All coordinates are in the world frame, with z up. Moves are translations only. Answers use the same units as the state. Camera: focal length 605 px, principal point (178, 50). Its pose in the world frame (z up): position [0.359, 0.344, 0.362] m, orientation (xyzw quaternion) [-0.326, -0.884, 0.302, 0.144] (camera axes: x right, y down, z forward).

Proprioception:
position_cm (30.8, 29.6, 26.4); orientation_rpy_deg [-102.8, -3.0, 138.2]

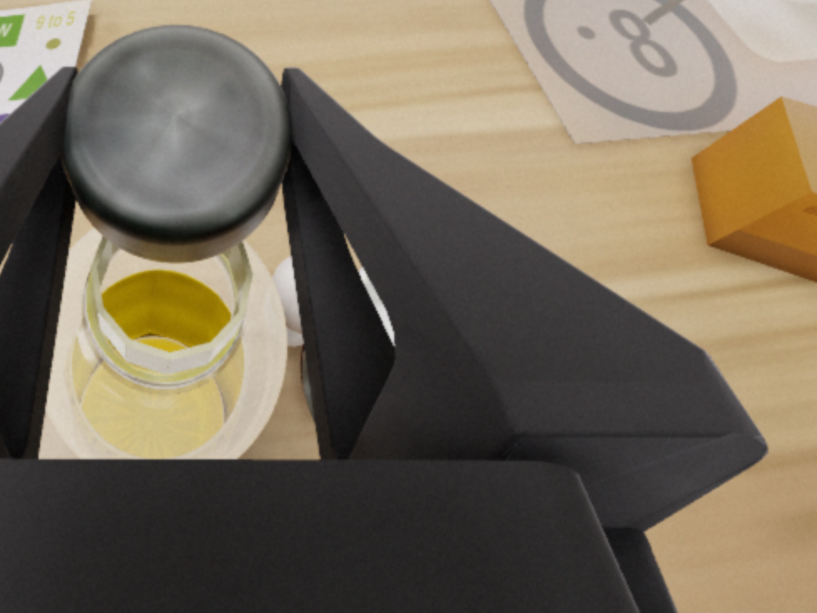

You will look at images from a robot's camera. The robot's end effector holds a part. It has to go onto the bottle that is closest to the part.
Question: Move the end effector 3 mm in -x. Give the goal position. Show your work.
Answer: Now at (30.8, 29.6, 26.4)
Move by (-0.3, 0.0, 0.0)
x: 30.8 - 0.3 = 30.5
y: 29.6 + 0.0 = 29.6
z: 26.4 + 0.0 = 26.4
=> (30.5, 29.6, 26.4)

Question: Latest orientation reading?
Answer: [-102.8, -3.0, 138.2]

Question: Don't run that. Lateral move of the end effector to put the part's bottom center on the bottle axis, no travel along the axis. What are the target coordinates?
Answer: (31.6, 30.6, 26.4)
